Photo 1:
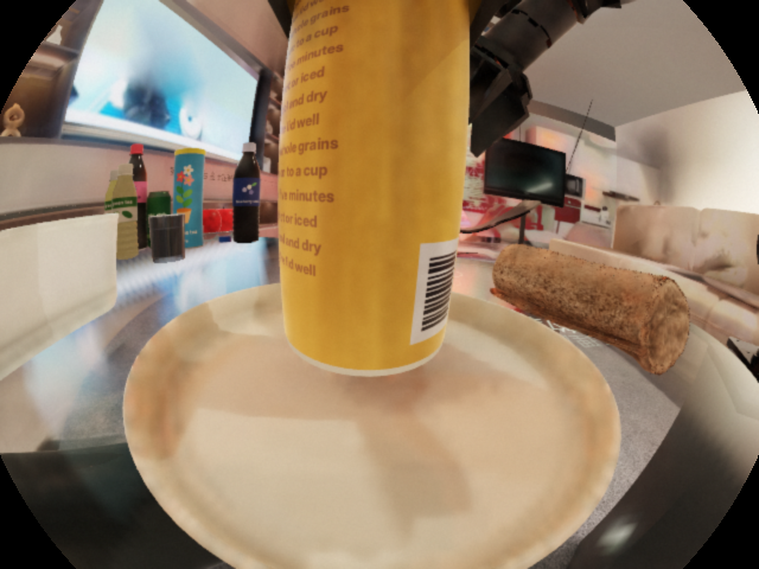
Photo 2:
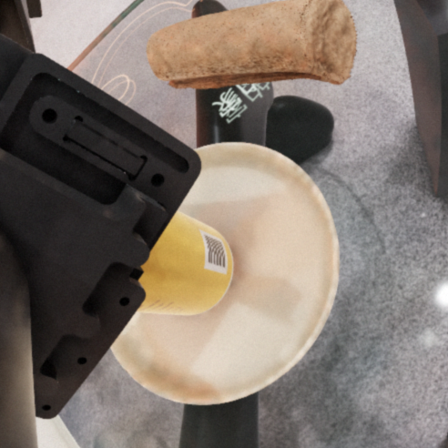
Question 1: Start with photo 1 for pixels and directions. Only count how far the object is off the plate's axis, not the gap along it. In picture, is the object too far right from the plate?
No

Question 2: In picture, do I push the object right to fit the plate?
Yes

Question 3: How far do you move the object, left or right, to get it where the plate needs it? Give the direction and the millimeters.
3 mm right

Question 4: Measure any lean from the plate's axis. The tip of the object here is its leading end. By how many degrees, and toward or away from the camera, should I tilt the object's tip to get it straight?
5 degrees, toward the camera.
